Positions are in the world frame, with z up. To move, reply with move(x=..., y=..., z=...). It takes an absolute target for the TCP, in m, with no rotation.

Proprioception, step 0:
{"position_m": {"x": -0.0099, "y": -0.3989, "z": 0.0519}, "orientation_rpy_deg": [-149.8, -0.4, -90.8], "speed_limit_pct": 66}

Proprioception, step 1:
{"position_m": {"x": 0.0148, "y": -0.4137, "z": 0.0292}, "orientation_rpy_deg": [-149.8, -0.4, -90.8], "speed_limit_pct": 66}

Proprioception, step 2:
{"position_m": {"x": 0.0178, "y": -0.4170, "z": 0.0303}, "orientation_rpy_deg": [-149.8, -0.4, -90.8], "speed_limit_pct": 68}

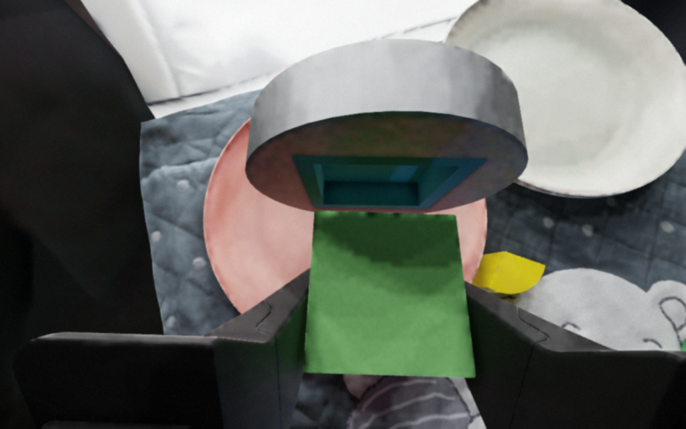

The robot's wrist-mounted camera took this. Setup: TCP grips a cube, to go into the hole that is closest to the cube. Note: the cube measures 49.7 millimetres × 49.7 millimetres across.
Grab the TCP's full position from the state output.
{"x": 0.0178, "y": -0.4170, "z": 0.0303}

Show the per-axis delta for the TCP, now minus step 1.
{"x": 0.0030, "y": -0.0033, "z": 0.0011}
